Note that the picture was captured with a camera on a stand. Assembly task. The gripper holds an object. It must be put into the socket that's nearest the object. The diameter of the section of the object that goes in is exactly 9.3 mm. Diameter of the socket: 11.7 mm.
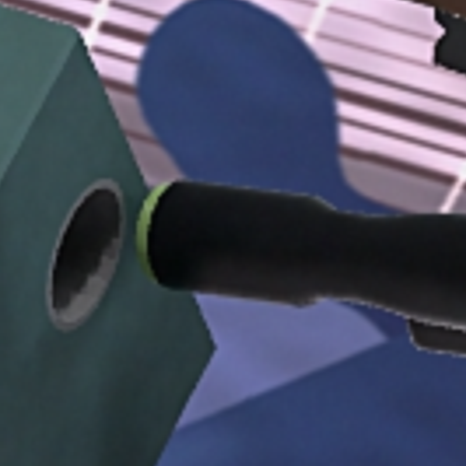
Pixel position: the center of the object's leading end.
[162, 232]

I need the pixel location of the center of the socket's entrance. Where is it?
[86, 254]

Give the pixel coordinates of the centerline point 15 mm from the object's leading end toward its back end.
[314, 252]

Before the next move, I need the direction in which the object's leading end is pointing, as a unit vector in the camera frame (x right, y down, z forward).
[-0.85, -0.10, 0.51]

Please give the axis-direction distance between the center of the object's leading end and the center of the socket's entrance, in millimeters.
3.9 mm

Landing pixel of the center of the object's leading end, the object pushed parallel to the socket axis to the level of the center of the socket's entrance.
[122, 220]

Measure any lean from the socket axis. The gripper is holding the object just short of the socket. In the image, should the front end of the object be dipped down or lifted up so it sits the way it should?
up

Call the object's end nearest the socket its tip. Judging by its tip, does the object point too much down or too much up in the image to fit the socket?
down

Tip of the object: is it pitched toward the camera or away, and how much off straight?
Away, 9.0°

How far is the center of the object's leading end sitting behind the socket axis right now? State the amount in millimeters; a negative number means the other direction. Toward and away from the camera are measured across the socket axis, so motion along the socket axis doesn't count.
5.0

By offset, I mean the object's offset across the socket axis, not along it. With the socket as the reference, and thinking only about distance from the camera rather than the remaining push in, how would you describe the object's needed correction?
Closer to the camera
